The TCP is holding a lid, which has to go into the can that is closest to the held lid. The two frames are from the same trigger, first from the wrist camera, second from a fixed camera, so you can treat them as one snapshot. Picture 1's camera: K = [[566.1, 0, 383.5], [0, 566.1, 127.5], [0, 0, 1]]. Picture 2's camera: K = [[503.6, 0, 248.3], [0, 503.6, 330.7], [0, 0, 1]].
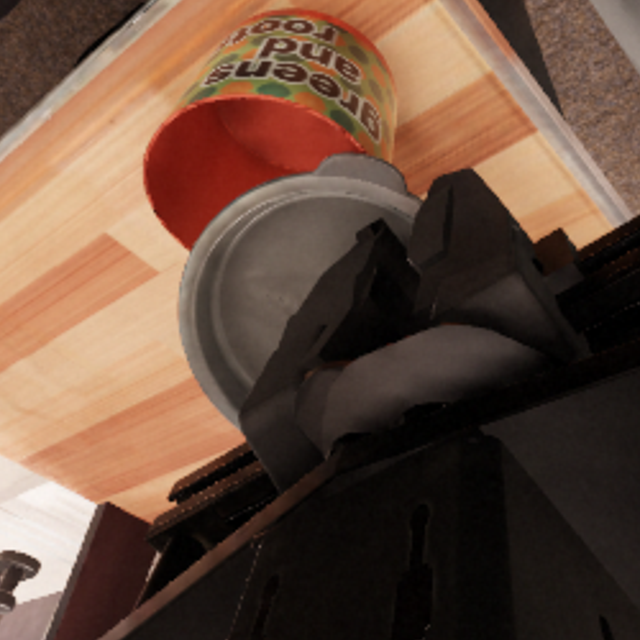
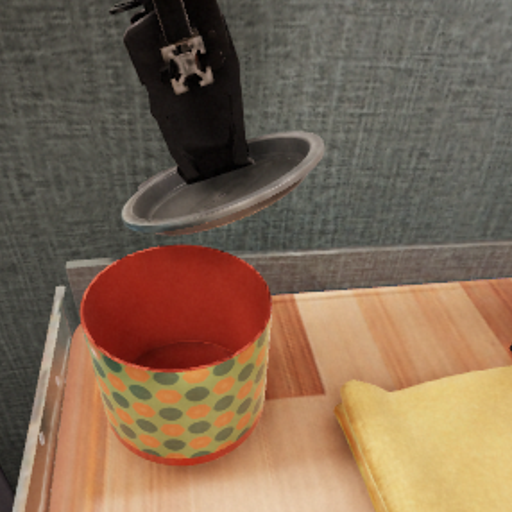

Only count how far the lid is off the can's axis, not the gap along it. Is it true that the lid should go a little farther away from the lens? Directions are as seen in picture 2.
No
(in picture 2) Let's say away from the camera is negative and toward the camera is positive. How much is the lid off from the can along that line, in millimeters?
-16 mm
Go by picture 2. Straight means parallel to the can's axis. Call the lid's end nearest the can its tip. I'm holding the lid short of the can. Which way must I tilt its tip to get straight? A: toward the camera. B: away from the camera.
B
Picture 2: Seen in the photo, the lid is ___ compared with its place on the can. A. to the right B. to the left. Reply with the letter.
A
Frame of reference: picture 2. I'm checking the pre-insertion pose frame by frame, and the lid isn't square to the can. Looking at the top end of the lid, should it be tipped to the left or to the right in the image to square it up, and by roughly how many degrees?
To the right, about 19°
